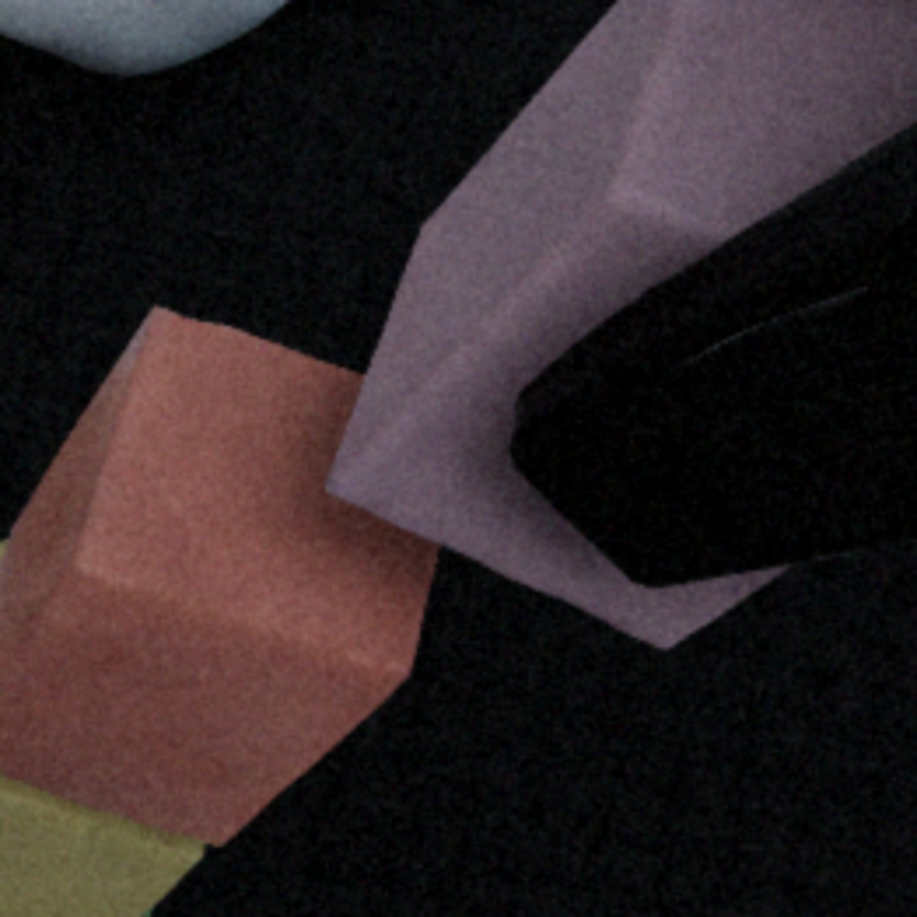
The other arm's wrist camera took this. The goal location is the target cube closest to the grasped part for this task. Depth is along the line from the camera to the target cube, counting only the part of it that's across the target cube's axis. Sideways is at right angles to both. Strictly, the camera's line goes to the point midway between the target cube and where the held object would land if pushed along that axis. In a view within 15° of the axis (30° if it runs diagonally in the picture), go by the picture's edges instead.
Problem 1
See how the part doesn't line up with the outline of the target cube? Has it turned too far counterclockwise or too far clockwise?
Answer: clockwise
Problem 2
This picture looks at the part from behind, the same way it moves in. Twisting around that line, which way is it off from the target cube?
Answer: Clockwise.
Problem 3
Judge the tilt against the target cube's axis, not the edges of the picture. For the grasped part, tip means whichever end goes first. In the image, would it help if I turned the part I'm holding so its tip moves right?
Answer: Yes
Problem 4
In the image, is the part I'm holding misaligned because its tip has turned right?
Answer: No
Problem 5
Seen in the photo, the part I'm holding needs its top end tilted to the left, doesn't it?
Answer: Yes
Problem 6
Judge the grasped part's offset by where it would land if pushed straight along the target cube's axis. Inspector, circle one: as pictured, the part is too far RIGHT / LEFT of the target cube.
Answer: Right
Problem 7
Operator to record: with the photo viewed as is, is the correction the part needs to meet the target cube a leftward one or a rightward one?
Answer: Leftward
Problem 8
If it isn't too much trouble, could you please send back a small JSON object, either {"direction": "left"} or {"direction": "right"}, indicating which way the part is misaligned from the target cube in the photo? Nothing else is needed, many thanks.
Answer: {"direction": "right"}
